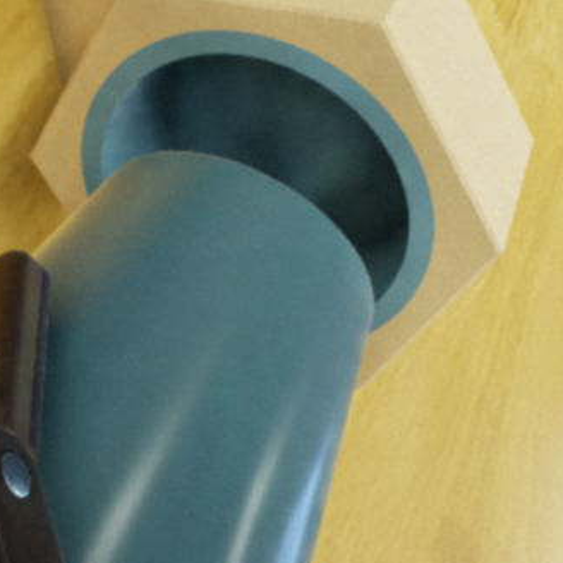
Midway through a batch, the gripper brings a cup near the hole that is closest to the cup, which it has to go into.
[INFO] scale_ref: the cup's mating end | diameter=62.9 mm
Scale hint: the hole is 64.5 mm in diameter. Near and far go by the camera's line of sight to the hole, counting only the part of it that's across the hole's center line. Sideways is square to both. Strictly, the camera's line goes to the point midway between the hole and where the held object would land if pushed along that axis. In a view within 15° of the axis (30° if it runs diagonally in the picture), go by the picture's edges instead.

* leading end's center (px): (237, 254)
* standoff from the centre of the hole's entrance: 14.5 mm
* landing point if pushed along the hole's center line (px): (263, 211)

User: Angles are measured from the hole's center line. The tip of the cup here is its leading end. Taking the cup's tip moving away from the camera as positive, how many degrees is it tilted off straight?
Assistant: -14.9°

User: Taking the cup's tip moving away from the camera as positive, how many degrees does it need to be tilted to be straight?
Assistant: 14.9°
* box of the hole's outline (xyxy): [101, 54, 408, 331]

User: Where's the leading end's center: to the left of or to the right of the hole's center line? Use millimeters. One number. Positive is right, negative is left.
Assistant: 3.6

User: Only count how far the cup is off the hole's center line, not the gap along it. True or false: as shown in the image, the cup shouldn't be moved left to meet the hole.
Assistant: False
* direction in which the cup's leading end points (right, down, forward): [0.41, -0.67, 0.62]
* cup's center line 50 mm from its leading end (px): (104, 488)
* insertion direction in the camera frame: [0.35, -0.49, 0.80]
